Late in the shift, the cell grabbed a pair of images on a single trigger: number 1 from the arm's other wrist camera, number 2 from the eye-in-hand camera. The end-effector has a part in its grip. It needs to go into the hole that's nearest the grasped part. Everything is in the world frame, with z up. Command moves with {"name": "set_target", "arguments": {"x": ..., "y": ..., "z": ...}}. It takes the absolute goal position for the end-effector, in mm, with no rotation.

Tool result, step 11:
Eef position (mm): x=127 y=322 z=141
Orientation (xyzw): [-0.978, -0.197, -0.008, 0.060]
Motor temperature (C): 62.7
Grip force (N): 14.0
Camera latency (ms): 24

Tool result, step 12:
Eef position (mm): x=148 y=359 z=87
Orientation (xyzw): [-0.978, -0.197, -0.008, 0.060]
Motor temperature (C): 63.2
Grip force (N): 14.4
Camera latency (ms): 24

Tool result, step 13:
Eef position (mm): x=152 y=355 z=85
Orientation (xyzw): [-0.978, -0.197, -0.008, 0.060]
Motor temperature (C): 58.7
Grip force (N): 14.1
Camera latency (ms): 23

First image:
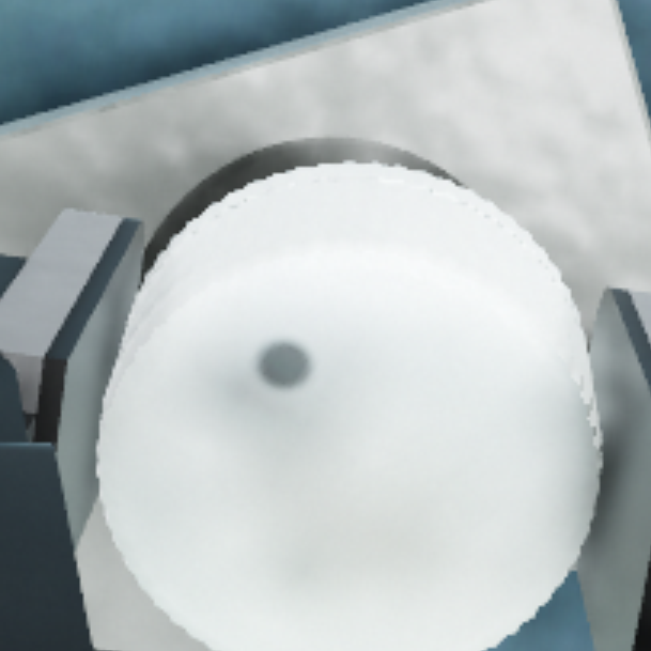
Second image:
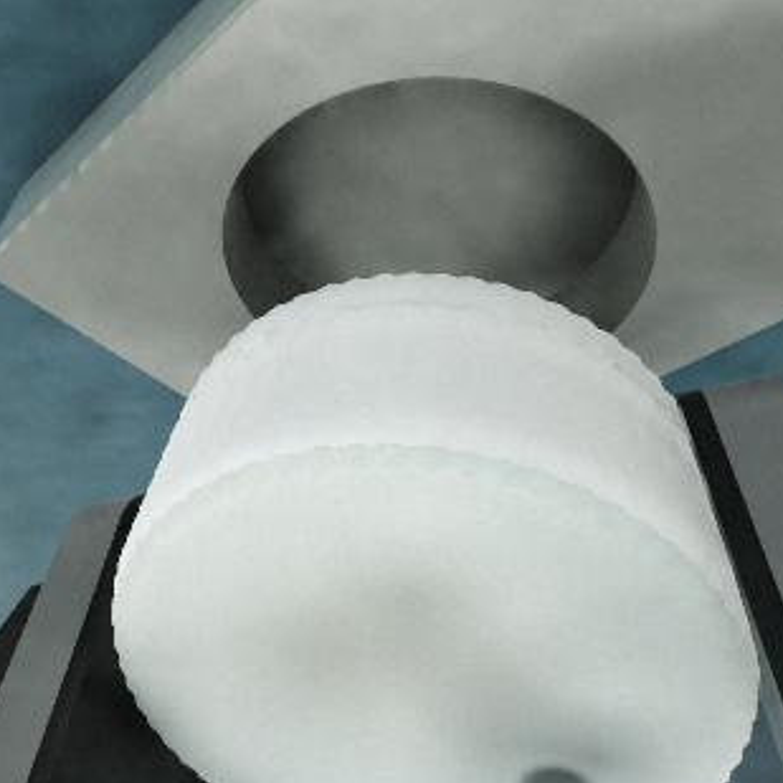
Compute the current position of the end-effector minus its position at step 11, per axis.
x=25 y=33 z=-56

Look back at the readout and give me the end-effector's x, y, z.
x=152 y=355 z=85

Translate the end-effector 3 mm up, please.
{"name": "set_target", "arguments": {"x": 152, "y": 355, "z": 88}}

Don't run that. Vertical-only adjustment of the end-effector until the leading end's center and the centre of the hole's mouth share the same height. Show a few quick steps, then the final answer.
Now at x=152 y=355 z=85
Move by x=0 y=0 z=-23
x: 152 + 0 = 152
y: 355 + 0 = 355
z: 85 - 23 = 62
Final answer: {"name": "set_target", "arguments": {"x": 152, "y": 355, "z": 62}}
